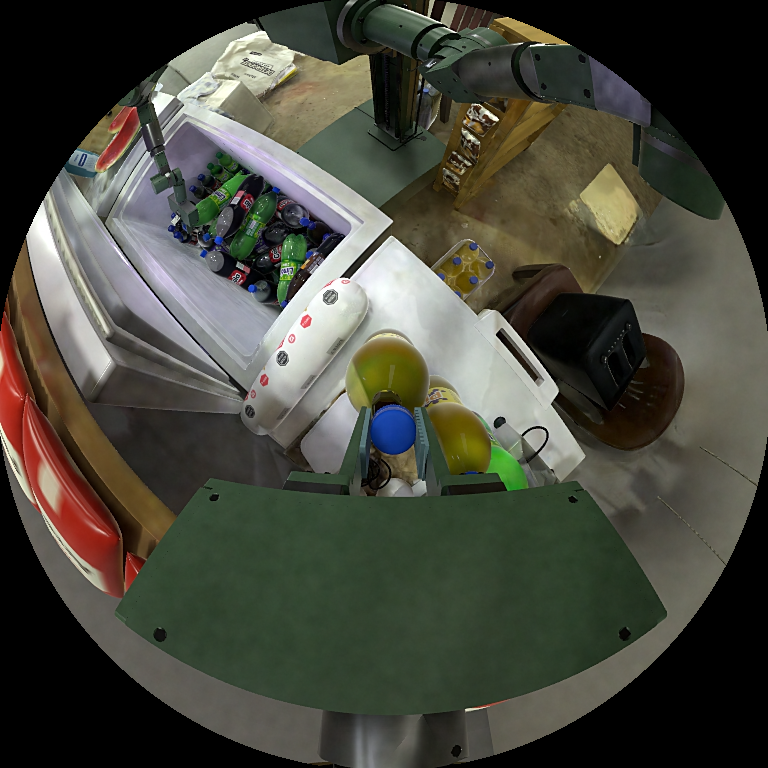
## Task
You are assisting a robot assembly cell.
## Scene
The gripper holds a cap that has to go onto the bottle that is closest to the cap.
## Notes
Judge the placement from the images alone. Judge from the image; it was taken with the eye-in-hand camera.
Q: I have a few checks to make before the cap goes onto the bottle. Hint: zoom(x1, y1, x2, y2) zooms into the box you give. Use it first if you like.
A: zoom(320, 370, 430, 480)
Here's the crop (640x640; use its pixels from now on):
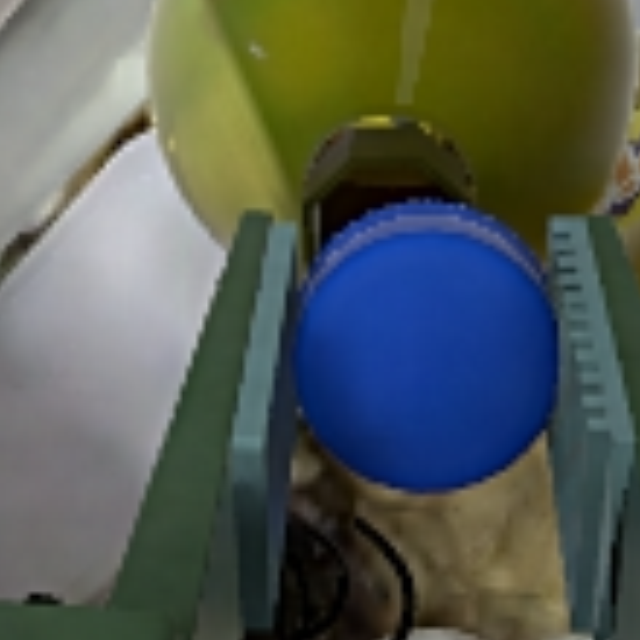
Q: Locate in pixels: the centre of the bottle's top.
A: [388, 235]
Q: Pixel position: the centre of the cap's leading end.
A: [426, 333]
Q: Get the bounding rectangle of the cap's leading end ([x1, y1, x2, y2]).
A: [294, 202, 558, 460]
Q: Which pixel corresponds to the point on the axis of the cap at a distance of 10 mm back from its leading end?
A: [427, 351]
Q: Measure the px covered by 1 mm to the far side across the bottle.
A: 6.7
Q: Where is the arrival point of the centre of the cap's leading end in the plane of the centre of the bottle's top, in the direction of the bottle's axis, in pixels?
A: [422, 226]
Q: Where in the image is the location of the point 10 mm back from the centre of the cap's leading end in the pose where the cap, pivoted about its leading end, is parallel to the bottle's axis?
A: [427, 370]
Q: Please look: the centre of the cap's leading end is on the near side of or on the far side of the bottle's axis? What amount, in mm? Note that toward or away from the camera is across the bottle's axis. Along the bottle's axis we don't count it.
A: 1.4 mm to the near side
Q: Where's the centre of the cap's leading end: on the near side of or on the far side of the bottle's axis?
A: Near side
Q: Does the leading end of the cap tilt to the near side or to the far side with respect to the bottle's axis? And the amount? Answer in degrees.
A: 13° to the far side
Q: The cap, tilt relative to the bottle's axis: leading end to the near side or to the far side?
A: Far side
